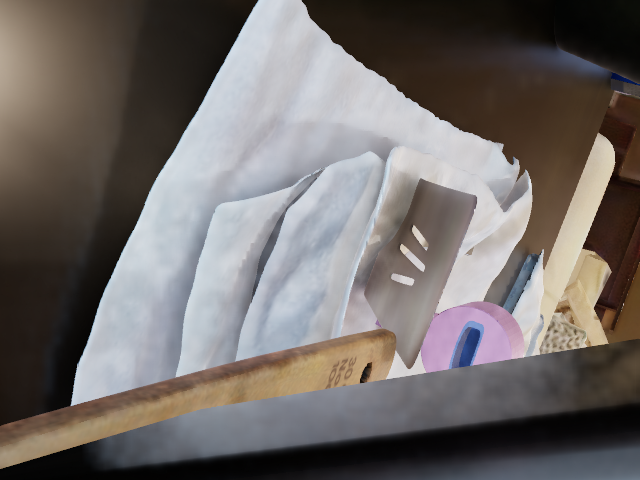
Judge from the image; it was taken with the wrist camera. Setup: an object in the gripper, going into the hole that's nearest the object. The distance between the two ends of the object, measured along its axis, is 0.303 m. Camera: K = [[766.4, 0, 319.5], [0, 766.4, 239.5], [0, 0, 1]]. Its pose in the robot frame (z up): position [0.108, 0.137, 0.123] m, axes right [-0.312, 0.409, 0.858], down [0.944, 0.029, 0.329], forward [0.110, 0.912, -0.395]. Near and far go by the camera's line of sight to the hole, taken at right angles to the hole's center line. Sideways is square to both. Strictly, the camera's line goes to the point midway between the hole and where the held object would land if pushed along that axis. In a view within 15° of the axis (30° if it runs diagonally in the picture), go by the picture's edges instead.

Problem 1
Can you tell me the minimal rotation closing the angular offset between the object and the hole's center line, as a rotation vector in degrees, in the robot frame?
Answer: [-2, 0, 0]

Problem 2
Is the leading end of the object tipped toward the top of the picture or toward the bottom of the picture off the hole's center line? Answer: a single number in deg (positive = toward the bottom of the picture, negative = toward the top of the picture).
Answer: +1

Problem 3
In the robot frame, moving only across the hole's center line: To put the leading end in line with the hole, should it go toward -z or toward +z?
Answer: +z

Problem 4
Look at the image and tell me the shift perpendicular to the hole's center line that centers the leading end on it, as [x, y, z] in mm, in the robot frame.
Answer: [9.7, 0.2, 3.8]

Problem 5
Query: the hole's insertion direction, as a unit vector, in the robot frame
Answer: [-0.03, 1.00, 0.00]

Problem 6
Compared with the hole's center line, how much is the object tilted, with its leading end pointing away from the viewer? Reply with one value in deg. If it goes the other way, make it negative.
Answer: -1

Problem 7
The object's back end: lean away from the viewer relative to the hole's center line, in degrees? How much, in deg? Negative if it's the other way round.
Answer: +1
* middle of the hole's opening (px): (464, 352)
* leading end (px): (382, 361)
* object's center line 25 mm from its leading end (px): (349, 372)
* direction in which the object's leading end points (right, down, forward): [0.44, 0.01, 0.90]
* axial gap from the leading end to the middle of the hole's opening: 10.3 cm
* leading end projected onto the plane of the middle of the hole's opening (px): (464, 328)
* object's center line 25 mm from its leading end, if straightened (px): (351, 373)
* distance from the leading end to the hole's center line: 1.0 cm
